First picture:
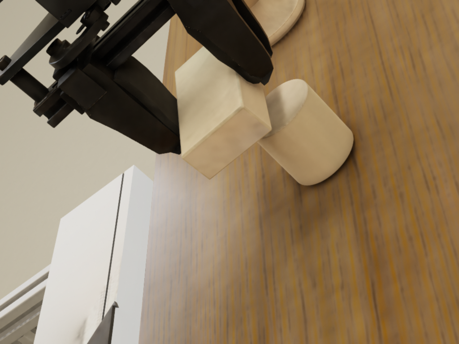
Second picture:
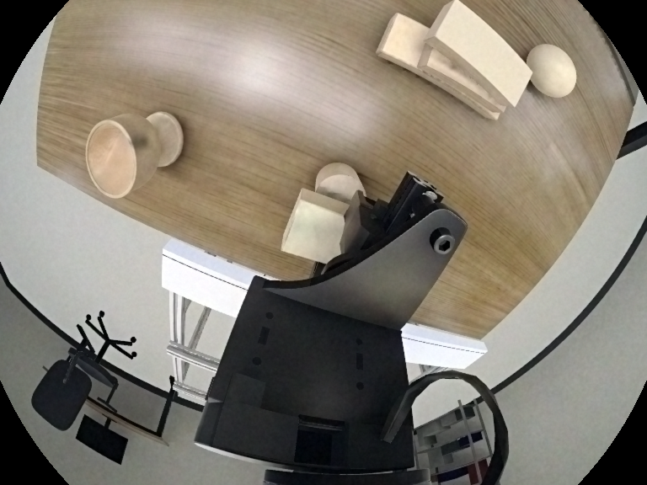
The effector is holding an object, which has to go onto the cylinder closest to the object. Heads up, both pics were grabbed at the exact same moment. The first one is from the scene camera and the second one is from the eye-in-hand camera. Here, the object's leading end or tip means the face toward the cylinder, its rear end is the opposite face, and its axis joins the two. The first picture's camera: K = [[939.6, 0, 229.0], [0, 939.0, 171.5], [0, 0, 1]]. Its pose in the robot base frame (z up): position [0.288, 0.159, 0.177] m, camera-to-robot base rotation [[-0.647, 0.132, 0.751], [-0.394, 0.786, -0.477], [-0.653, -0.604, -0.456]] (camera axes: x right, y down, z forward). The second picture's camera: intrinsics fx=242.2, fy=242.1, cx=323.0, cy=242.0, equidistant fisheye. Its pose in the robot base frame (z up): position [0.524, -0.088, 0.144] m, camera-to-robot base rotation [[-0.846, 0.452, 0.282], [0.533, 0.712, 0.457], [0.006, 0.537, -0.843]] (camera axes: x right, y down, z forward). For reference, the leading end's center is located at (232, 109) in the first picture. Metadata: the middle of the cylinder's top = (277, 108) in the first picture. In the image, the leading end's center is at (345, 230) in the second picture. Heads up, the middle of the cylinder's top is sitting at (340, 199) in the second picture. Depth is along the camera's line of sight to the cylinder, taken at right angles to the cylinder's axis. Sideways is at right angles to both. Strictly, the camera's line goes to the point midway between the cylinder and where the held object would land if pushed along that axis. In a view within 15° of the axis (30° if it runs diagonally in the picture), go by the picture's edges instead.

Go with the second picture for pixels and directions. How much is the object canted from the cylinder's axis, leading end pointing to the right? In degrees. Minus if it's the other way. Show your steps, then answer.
Leading end at (345, 230)
10 mm back along its center line: (347, 241)
If it were straight, that would be at (347, 240)
The difference has a component of 0.1 px to the right
At about 1.97 px/mm, that's 0.1 / 1.97 = 0.1 mm
Its rear end leans asin(0.1 / 10) = 1° that way, so its leading end points to the left
Answer: -1
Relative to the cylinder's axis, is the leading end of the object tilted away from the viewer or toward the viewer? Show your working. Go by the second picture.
If it were straight, the object would be seen about 30° from end-on
It's seen about 34° from end-on
Its rear end leans 34 - 30 = 4° away from the viewer, so its leading end points toward the viewer
Answer: toward
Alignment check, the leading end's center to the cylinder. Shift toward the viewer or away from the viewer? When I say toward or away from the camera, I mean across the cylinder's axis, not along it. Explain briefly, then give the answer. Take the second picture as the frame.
The second picture: leading end at (345, 230), cylinder at (340, 199)
The first picture: leading end at (232, 109), cylinder at (277, 108)
Let g be the gap along the axis, d the offset away from the second picture's camera, and s the offset to the right in the second picture
s ≈ -0.4 mm
In the second picture it looks 17.0 mm out along the axis: 0.39 g + 0.92 d = 17.0
In the first picture it looks 11.2 mm out along the axis: 0.89 g - 0.13 d - 0.43 s = 11.2
Solving: g = 14.2 mm, d = 12.5 mm
Answer: toward
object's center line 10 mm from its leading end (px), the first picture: (214, 93)
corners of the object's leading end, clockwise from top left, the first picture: (199, 92), (254, 44), (272, 129), (209, 182)
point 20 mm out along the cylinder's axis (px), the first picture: (243, 73)
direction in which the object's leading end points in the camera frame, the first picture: [0.69, 0.55, 0.47]
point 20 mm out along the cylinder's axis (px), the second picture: (343, 214)
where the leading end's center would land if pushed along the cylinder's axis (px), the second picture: (343, 218)
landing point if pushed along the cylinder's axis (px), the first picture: (257, 133)
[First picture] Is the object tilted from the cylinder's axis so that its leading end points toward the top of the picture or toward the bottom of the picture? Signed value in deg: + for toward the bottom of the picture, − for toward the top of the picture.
-4
